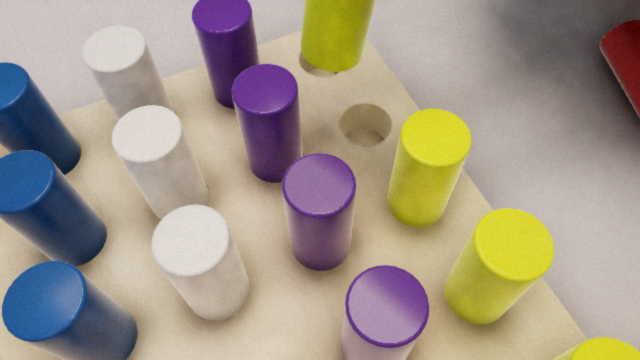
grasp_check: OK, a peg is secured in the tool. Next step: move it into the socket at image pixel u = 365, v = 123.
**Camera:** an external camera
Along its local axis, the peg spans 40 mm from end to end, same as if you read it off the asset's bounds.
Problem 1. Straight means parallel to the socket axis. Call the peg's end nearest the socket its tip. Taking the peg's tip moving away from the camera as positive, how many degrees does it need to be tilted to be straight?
4°

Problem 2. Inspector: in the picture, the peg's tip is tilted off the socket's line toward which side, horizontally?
Left

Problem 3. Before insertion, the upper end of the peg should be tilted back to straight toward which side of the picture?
Left

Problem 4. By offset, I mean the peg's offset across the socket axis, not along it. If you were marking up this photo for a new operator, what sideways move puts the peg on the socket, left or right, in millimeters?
Right, 9.4 mm

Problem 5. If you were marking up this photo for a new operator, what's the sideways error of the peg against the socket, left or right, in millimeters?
Left, 9.4 mm
